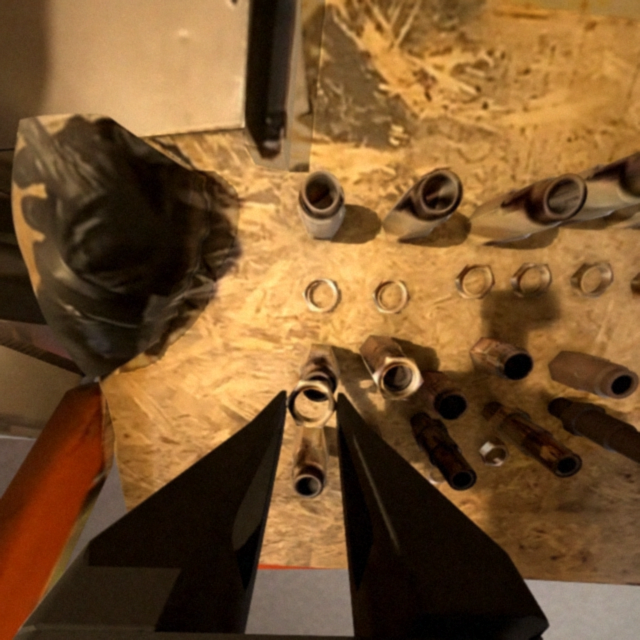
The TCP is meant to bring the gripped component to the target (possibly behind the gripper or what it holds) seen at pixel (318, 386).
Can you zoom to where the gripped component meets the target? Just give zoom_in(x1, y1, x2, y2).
zoom_in(270, 360, 370, 460)
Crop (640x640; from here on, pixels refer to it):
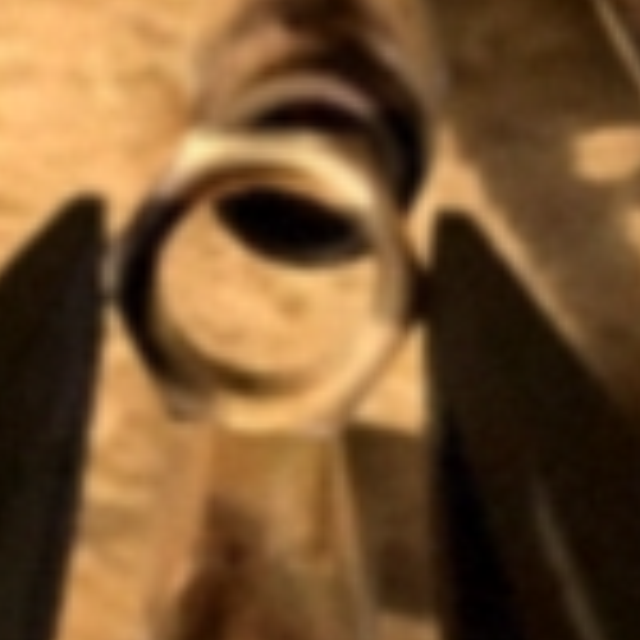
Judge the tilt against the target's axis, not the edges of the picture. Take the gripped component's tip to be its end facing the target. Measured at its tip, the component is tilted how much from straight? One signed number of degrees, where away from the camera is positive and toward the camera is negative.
+5°
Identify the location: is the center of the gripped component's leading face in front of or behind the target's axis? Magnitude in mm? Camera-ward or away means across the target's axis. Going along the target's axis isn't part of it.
Behind, 4.7 mm
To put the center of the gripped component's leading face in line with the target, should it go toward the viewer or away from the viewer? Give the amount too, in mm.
Toward, 4.7 mm
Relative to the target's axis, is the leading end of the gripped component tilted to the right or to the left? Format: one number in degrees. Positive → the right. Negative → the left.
-1
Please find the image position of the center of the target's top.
(312, 169)
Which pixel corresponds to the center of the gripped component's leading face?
(268, 268)
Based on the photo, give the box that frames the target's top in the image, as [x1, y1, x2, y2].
[200, 65, 423, 270]
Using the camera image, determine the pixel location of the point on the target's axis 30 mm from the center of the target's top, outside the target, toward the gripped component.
(306, 396)
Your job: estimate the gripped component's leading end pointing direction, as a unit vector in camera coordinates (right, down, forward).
[-0.01, -0.09, 1.00]
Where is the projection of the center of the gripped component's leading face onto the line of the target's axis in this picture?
(311, 222)
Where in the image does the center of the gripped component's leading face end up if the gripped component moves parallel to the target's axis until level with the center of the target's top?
(272, 212)
